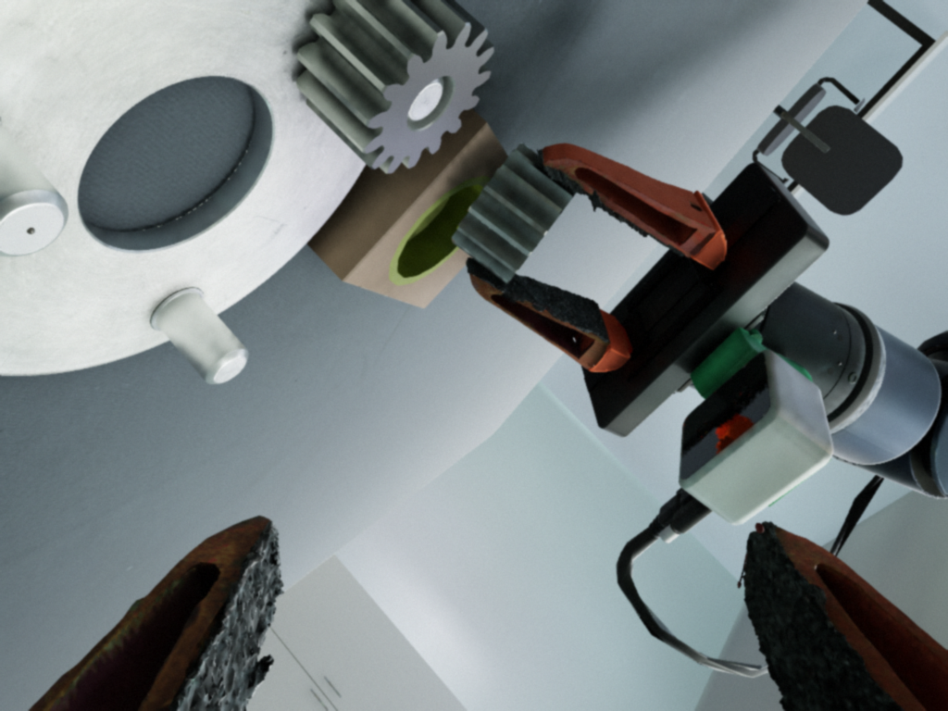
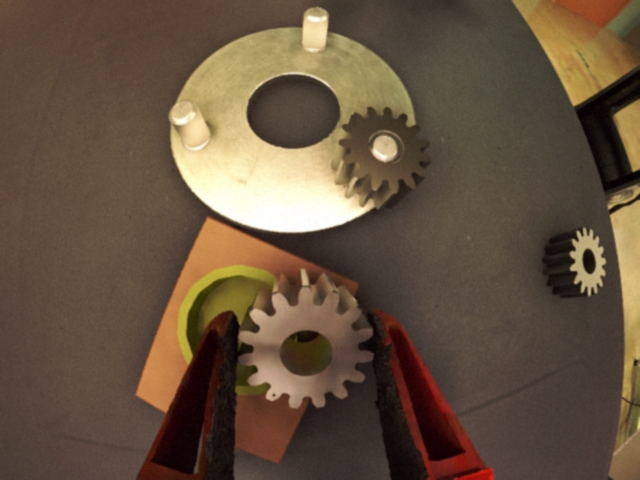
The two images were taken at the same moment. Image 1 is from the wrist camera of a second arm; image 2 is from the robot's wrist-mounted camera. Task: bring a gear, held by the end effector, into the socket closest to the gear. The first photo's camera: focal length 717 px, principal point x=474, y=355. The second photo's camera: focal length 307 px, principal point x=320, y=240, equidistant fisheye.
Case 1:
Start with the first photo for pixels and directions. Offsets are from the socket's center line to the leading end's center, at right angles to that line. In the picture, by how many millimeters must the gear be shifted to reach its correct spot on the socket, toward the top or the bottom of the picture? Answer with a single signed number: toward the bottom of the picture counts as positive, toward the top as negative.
+21.3 mm

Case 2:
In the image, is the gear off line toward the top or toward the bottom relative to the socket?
Toward the top

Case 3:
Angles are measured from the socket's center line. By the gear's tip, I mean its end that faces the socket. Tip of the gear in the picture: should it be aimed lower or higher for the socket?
higher

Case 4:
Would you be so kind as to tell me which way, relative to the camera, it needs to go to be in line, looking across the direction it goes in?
Away from the camera

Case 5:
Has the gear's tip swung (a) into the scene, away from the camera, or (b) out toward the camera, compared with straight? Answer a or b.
b

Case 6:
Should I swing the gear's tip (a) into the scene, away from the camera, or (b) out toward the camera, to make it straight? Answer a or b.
a
